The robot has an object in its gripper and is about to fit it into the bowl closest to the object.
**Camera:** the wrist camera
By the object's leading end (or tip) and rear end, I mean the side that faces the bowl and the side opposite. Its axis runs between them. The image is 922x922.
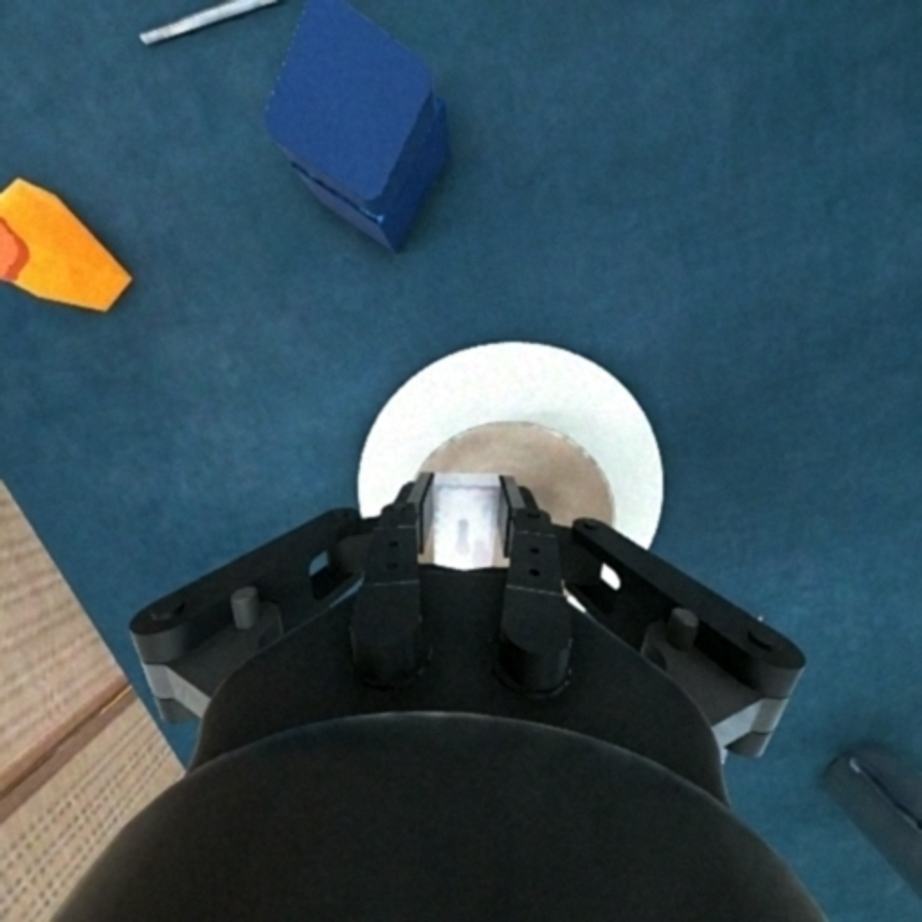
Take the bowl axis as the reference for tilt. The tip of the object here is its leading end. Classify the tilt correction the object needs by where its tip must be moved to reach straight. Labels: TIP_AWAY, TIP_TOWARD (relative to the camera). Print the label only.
TIP_AWAY
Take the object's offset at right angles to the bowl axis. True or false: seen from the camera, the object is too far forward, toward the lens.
True
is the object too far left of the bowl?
yes
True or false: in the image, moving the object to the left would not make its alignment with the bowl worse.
False
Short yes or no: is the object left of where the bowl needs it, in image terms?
Yes
